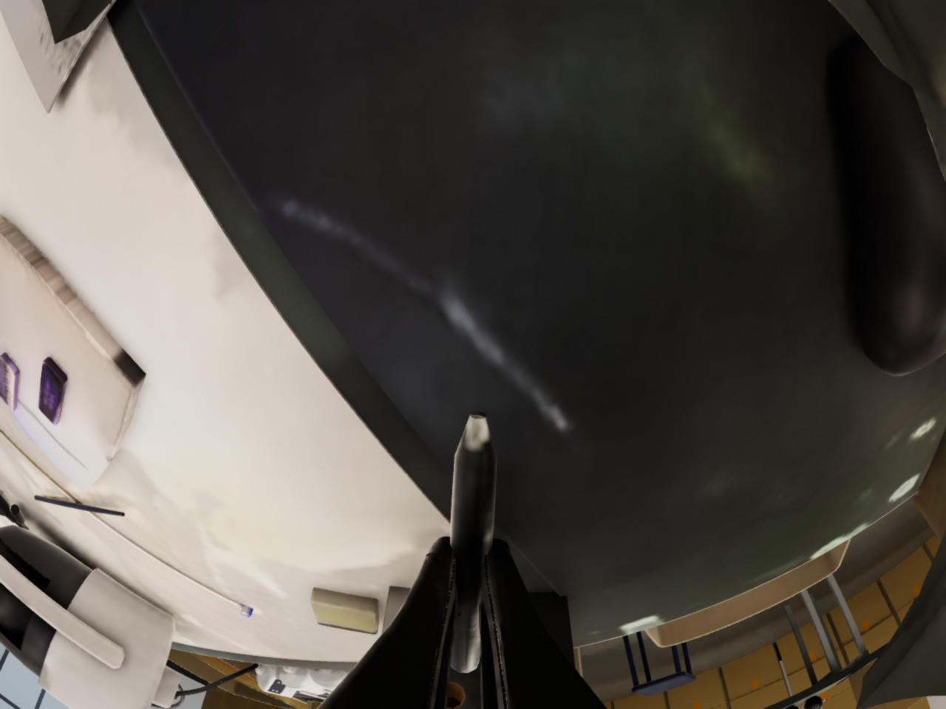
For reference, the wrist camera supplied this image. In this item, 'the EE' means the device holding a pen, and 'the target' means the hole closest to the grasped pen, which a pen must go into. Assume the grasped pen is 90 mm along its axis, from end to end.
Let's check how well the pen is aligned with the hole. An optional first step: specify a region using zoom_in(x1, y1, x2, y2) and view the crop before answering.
zoom_in(400, 579, 530, 709)
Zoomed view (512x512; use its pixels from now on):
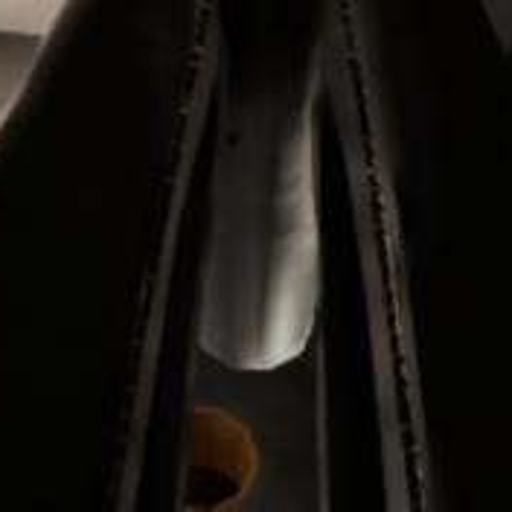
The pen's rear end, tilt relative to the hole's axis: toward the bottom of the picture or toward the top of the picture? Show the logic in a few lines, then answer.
Leading end at (252, 321)
30 mm back along its center line: (265, 125)
If it were straight, that would be at (266, 198)
The difference has a component of 75.7 px toward the top of the picture
At about 13.1 px/mm, that's 75.7 / 13.1 = 5.8 mm
Its rear end leans asin(5.8 / 30) = 11° that way, so its leading end points toward the bottom of the picture
So: Up
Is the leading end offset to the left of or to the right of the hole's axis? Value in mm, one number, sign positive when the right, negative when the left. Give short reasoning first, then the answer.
Leading end at (252, 321), hole at (196, 459)
Gap along the axis ≈ 35.4 mm
Pushed straight in, it lands at (241, 416)
Its miss has a component of 44.2 px to the right
Scale that way ≈ 10.38 px/mm
Offset = 44.2 / 10.38 = 4.3 mm
So: 4.3
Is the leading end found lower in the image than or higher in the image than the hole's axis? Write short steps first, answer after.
Leading end at (252, 321), hole at (196, 459)
Gap along the axis ≈ 35.4 mm
Pushed straight in, it lands at (241, 416)
Its miss has a component of 44.9 px toward the top of the picture
Scale that way ≈ 9.07 px/mm
Offset = 44.9 / 9.07 = 5.0 mm
So: Higher
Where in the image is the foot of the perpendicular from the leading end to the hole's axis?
(197, 375)
